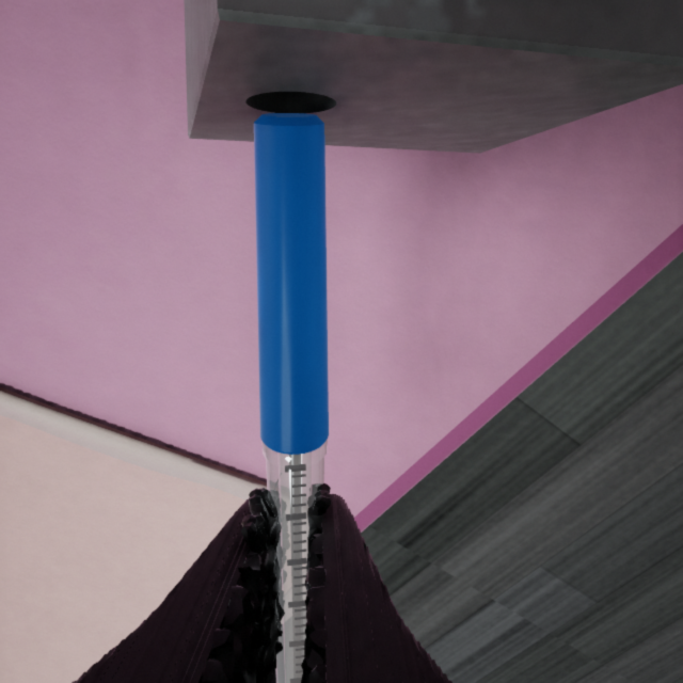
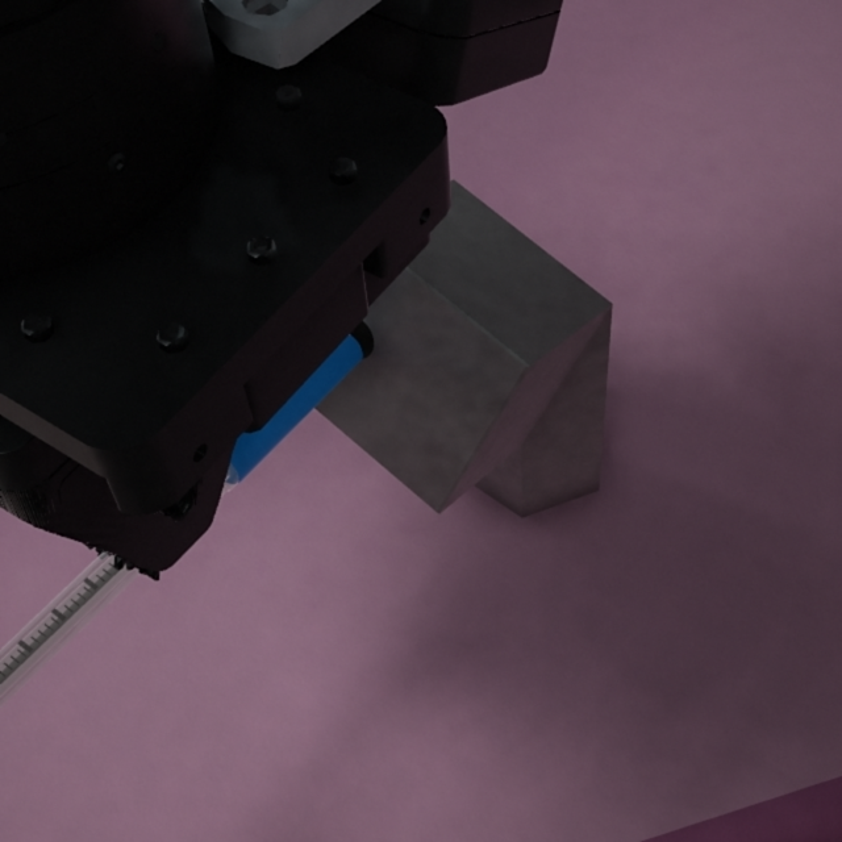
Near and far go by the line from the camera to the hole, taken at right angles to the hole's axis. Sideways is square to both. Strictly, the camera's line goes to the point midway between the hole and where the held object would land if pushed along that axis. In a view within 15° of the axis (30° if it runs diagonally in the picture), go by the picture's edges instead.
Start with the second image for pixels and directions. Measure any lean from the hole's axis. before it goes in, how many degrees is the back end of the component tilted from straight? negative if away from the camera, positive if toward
-13°
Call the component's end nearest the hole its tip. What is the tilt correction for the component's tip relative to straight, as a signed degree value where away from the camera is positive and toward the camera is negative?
+13°
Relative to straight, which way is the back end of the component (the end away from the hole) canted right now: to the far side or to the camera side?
Far side
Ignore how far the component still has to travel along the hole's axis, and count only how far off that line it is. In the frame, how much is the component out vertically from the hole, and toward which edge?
1 mm, toward the bottom edge
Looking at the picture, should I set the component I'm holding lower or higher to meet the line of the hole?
higher
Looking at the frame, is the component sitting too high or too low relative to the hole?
Too low
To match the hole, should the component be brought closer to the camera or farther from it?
Closer
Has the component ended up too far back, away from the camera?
Yes
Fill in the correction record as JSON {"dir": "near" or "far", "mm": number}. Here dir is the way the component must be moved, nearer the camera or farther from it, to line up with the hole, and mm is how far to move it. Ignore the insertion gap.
{"dir": "near", "mm": 1}
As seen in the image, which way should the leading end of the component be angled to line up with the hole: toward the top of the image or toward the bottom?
bottom
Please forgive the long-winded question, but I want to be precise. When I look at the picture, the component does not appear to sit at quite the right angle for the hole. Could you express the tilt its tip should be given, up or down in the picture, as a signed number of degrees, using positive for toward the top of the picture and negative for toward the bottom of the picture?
-10°
